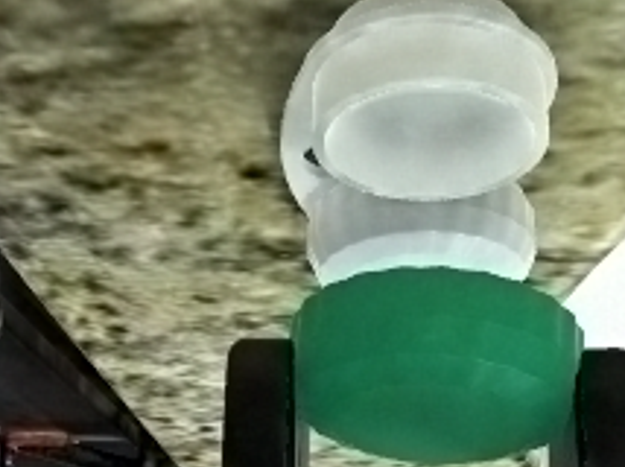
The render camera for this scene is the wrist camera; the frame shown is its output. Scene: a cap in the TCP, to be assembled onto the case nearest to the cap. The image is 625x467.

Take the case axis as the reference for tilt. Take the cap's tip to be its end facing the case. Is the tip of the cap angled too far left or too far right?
Too far right

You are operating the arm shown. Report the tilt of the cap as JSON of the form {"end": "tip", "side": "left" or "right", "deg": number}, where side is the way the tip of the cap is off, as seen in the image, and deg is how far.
{"end": "tip", "side": "right", "deg": 4}

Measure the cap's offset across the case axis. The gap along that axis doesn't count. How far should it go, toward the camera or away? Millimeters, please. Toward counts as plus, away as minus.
+4 mm

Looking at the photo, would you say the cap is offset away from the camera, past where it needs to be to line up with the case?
Yes

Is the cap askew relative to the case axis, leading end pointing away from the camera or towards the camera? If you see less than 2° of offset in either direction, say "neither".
away

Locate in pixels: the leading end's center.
[437, 339]

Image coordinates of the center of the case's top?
[430, 145]

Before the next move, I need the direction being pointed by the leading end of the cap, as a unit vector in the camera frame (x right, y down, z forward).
[0.04, -0.85, 0.52]

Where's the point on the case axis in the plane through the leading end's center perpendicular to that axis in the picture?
[435, 325]

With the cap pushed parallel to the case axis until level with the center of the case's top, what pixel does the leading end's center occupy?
[432, 163]

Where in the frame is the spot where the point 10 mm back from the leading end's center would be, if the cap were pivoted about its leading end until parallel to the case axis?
[440, 428]
